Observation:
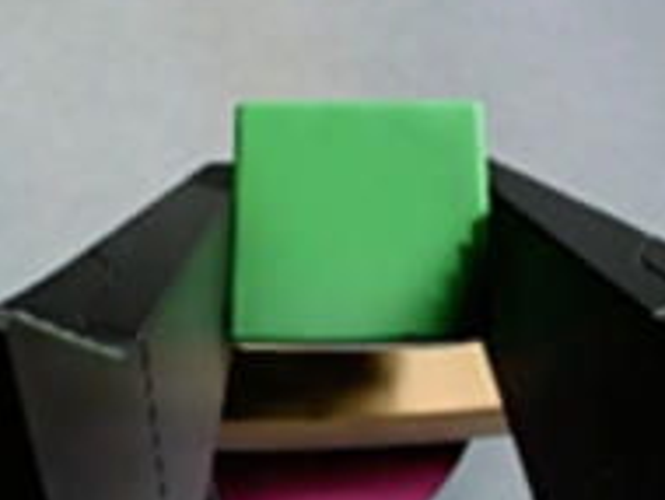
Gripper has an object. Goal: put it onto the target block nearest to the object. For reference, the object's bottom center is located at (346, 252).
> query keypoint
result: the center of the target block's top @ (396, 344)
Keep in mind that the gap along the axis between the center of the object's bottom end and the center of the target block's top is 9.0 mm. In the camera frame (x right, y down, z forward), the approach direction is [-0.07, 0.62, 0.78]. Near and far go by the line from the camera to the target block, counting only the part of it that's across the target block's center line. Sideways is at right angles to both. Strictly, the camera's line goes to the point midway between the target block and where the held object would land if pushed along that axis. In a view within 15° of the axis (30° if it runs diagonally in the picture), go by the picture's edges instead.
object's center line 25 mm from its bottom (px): (360, 220)
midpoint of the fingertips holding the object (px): (337, 198)
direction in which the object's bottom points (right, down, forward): [0.02, 0.36, 0.93]
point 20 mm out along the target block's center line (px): (426, 291)
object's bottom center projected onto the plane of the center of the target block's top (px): (337, 277)

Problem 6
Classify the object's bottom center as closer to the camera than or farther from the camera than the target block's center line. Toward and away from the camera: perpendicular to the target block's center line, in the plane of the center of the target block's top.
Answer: farther

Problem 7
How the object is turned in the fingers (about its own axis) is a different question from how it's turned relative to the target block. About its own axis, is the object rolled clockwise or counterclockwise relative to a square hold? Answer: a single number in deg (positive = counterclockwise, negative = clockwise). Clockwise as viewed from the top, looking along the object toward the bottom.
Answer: -2

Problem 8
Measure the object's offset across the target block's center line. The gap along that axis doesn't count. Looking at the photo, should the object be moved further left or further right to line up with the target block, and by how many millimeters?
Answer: Further right, 12.0 mm

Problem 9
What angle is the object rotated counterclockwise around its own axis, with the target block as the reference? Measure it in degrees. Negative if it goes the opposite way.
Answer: -2

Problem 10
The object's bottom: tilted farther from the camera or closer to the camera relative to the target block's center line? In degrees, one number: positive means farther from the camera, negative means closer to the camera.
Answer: 18

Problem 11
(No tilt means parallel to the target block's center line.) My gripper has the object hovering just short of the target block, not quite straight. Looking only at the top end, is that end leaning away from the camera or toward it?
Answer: Toward the camera.
